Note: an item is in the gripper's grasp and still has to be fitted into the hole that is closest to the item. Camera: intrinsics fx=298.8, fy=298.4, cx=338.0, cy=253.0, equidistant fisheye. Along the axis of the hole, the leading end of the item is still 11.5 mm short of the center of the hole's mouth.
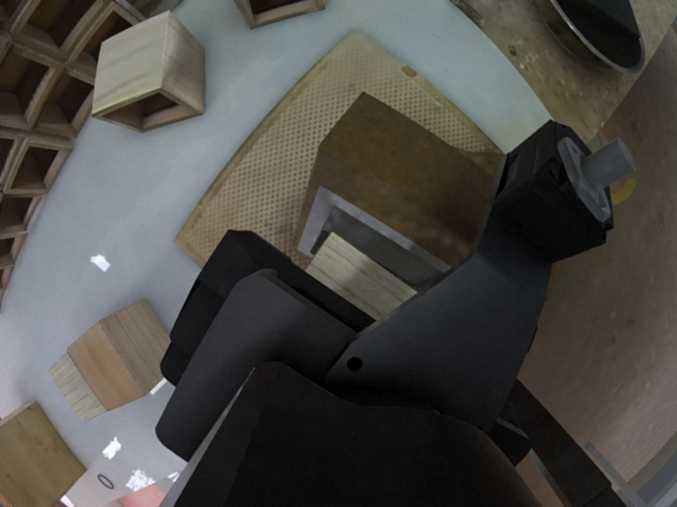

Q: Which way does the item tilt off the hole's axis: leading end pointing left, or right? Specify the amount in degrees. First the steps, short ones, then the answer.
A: Leading end at (373, 288)
10 mm back along its center line: (365, 301)
If it were straight, that would be at (366, 301)
The difference has a component of 1.4 px left
At about 1.59 px/mm, that's 1.4 / 1.59 = 0.9 mm
Its rear end leans asin(0.9 / 10) = 5° that way, so its leading end points right
So: right, 5 degrees
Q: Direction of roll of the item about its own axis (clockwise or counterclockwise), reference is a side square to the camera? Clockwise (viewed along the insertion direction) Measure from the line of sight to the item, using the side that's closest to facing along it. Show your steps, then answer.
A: Across its leading end, its midline runs from (319, 250) to (423, 322)
Square to the camera, that would run from (318, 254) to (429, 321)
So it's rolled about 12° clockwise
So: clockwise
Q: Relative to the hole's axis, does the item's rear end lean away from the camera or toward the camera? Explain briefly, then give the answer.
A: If it were straight, the item would be seen about 72° from end-on
It's seen about 74° from end-on
Its rear end leans 74 - 72 = 2° away from the camera, so its leading end points toward the camera
So: away
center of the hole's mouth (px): (377, 268)
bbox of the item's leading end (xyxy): [311, 230, 459, 323]
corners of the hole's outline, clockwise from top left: (333, 204), (469, 289), (403, 307), (309, 252)
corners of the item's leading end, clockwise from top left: (332, 230), (459, 321), (398, 323), (311, 262)
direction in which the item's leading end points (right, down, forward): [0.54, -0.79, 0.30]
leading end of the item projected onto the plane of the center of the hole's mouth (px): (381, 273)
